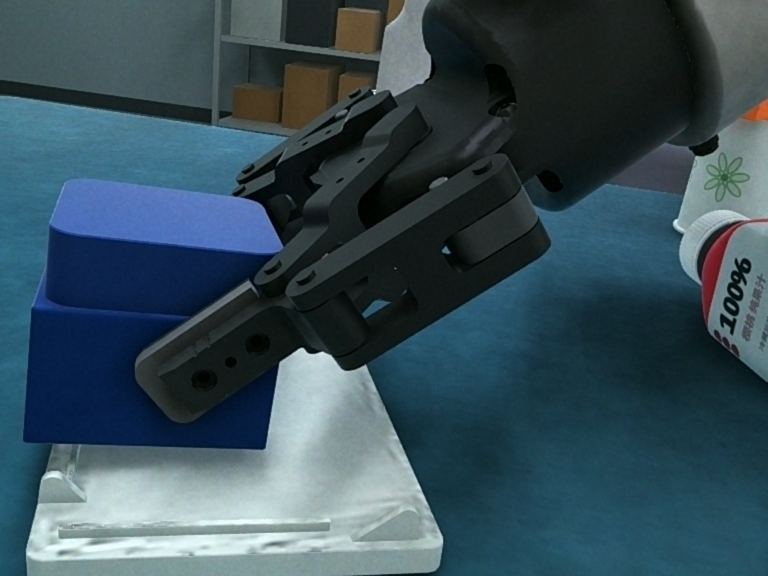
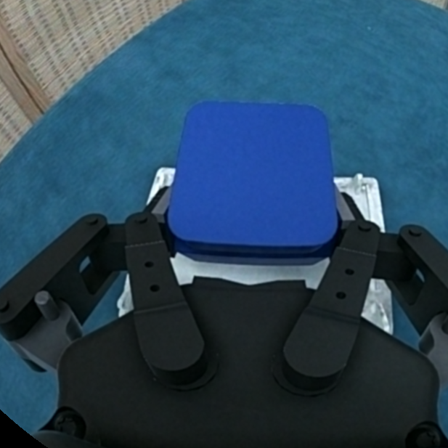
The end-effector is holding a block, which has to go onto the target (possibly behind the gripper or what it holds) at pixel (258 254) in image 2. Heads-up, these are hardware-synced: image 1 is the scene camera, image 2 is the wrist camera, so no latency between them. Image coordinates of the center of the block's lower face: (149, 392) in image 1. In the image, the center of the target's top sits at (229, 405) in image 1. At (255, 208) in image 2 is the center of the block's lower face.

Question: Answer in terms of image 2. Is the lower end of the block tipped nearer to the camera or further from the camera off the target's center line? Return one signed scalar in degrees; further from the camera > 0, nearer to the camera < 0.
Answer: 5

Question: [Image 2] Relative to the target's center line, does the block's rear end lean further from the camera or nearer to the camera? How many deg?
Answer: Nearer, 5 degrees

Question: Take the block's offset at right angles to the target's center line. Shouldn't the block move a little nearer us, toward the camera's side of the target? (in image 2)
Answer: Yes

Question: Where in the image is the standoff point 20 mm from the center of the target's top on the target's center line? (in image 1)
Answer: (232, 348)

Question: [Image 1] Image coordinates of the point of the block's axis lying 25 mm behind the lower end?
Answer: (157, 317)

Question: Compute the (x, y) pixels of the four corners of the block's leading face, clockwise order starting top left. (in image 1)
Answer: (48, 342), (242, 355), (266, 450), (21, 443)

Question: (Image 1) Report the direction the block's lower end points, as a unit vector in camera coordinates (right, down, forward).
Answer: [-0.19, 0.93, 0.31]

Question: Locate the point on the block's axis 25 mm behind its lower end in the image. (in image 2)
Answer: (254, 194)

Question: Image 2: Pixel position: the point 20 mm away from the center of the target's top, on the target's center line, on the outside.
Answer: (258, 245)

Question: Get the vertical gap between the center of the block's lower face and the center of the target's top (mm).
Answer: 6.8 mm

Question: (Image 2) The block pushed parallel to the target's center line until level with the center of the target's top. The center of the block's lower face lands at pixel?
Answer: (255, 213)

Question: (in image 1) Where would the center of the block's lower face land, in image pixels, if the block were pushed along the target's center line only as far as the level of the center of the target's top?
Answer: (149, 412)

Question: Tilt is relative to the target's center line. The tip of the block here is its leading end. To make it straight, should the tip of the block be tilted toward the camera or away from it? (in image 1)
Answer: The tip should be tilted 2° away from the camera.

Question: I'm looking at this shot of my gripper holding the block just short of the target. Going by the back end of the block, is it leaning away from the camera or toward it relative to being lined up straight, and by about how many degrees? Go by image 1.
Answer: Away from the camera, 2°

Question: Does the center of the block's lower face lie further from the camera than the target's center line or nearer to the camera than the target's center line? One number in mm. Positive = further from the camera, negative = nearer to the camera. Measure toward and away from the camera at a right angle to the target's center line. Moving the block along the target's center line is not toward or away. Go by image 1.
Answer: -4.0

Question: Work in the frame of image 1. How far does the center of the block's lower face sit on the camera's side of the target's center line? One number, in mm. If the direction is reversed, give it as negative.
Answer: 4.0
